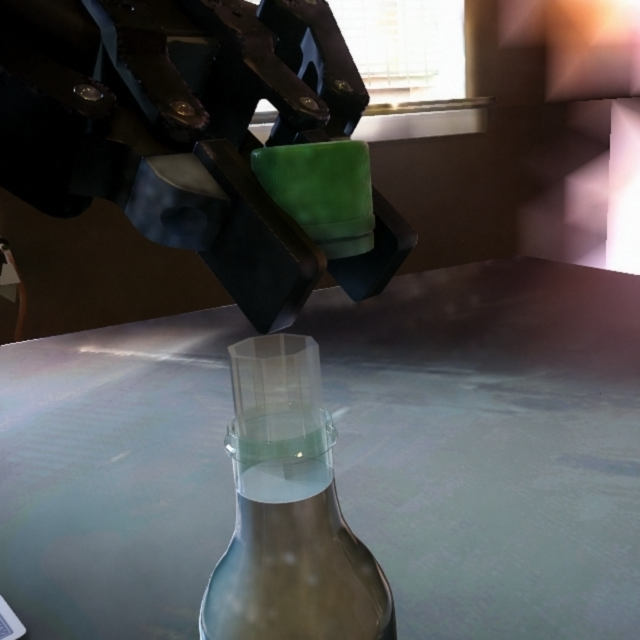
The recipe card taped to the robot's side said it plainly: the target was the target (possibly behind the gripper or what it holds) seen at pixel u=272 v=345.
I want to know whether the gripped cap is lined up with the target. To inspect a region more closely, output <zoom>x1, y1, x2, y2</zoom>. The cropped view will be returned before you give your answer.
<zoom>170, 100, 480, 410</zoom>
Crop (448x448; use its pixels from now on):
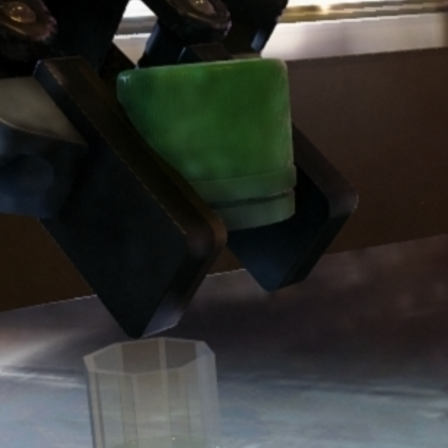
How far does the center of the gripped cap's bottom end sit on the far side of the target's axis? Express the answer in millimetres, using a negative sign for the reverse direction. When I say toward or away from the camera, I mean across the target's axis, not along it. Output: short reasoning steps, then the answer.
Leading end at (213,218), target at (148,355)
Gap along the axis ≈ 19.7 mm
Pushed straight on, it lands at (222,343)
Its miss has a component of 5.7 px to the far side
Scale that way ≈ 1.81 px/mm
Offset = 5.7 / 1.81 = 3.1 mm
Final answer: 3.1
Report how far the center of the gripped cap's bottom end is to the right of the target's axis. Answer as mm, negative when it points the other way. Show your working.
Leading end at (213,218), target at (148,355)
Gap along the axis ≈ 19.7 mm
Pushed straight on, it lands at (222,343)
Its miss has a component of 75.0 px right
Scale that way ≈ 6.45 px/mm
Offset = 75.0 / 6.45 = 11.6 mm
Final answer: 11.6
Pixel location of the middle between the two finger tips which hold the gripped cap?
(253,269)
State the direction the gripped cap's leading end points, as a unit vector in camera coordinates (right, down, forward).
[0.08, 0.96, 0.26]
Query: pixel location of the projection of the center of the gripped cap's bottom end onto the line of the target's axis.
(136,228)
